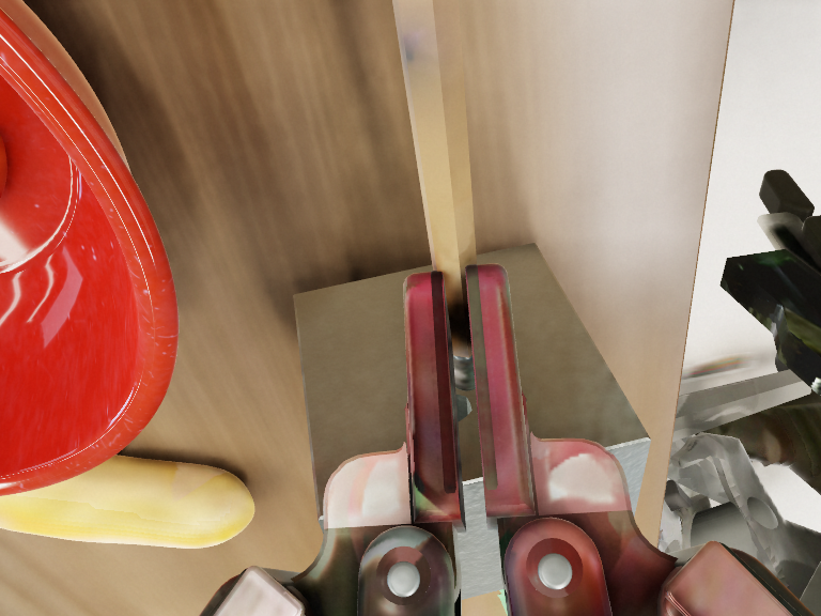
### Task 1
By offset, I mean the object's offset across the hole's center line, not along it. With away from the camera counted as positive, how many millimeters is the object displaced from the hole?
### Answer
-2 mm
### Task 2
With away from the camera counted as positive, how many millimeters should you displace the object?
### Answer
2 mm
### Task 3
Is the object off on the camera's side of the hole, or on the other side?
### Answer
the camera's side
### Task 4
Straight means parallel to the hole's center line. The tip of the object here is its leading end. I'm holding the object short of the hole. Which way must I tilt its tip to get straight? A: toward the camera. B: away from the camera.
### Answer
A
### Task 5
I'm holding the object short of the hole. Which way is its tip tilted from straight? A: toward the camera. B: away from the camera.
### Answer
B
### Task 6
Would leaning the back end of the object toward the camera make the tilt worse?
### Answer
Yes
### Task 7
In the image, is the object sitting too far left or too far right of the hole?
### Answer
Right
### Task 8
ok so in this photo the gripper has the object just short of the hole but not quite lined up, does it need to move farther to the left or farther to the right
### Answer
farther to the left
